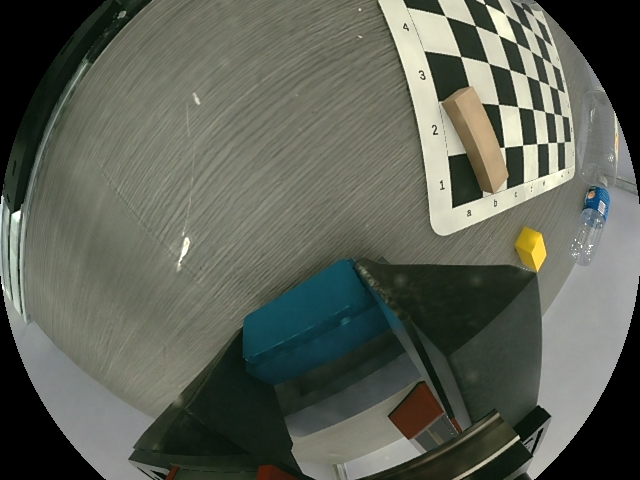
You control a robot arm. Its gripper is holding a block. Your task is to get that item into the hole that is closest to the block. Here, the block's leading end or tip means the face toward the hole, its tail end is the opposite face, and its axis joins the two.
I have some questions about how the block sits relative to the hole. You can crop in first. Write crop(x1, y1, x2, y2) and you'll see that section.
crop(250, 210, 490, 450)
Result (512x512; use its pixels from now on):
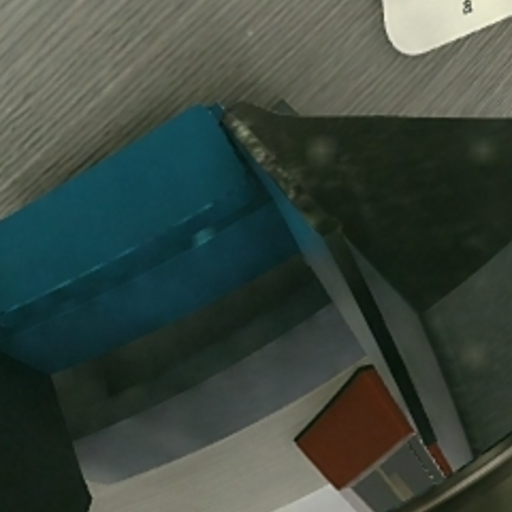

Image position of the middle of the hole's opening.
[170, 304]

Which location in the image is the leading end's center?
[153, 266]

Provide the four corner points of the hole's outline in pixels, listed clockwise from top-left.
[66, 314], [257, 189], [315, 277], [75, 413]

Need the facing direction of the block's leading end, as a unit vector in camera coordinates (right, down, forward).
[0.48, 0.72, 0.50]

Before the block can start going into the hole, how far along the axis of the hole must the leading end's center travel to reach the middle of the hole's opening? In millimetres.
12.9 mm

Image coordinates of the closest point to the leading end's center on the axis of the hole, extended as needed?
[139, 280]

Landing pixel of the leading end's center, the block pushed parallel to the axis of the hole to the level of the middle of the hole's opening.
[184, 291]

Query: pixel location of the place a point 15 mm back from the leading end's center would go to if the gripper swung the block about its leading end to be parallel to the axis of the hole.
[112, 232]

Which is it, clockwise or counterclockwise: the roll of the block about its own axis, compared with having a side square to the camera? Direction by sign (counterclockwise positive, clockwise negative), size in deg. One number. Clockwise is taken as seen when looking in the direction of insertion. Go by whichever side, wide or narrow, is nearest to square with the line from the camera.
-23

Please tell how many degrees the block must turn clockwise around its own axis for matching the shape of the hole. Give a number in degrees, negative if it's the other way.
-1

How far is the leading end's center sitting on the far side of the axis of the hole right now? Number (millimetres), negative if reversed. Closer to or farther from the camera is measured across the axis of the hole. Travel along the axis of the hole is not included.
-0.9

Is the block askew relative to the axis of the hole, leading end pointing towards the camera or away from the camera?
Away

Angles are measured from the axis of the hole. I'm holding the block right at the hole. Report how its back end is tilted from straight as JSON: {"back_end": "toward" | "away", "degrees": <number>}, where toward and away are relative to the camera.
{"back_end": "toward", "degrees": 9}
